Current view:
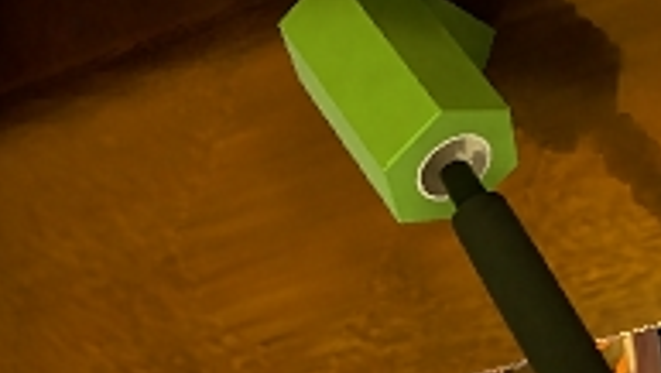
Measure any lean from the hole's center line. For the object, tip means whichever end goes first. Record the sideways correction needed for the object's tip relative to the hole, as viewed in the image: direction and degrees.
Left, 5°
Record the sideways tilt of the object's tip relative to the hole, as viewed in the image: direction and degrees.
Right, 5°
